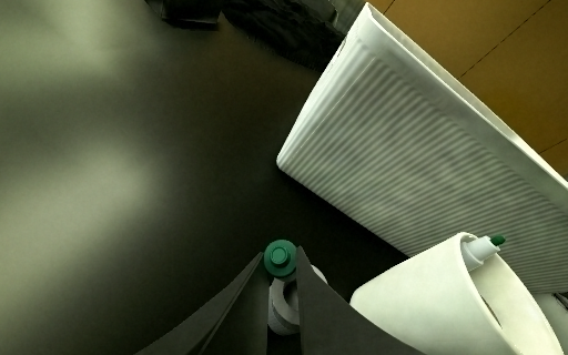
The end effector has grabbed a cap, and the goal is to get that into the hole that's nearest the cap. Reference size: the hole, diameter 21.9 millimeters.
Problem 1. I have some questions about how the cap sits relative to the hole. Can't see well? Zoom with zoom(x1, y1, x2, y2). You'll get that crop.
zoom(220, 220, 340, 340)
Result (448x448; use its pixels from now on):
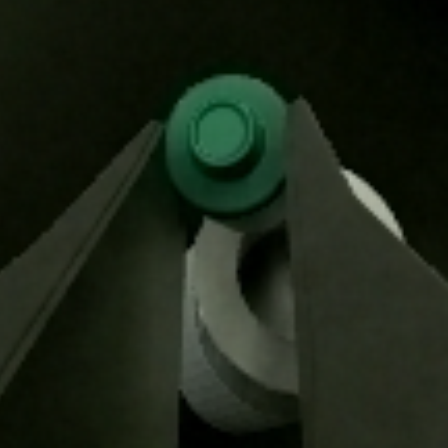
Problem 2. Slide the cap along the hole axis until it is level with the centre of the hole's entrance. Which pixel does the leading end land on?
(249, 198)
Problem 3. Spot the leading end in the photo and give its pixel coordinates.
(251, 177)
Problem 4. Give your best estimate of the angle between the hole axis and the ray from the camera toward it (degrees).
15
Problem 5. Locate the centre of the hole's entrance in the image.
(302, 265)
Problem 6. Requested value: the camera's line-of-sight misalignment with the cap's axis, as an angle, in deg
15
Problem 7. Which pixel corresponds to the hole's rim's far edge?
(312, 198)
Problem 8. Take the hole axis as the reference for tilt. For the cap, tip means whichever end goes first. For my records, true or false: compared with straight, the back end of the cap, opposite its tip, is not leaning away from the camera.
True
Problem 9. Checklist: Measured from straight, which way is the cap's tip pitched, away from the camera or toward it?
The tip is pitched 9° away from the camera.
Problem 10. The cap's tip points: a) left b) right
b
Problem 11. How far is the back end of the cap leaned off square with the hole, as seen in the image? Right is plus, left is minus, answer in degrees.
-9°
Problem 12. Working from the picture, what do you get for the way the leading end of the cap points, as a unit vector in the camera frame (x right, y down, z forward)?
[0.16, 0.55, 0.82]
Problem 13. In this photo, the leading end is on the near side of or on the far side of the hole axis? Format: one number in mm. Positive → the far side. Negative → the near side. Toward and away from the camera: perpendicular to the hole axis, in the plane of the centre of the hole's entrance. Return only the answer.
8.5
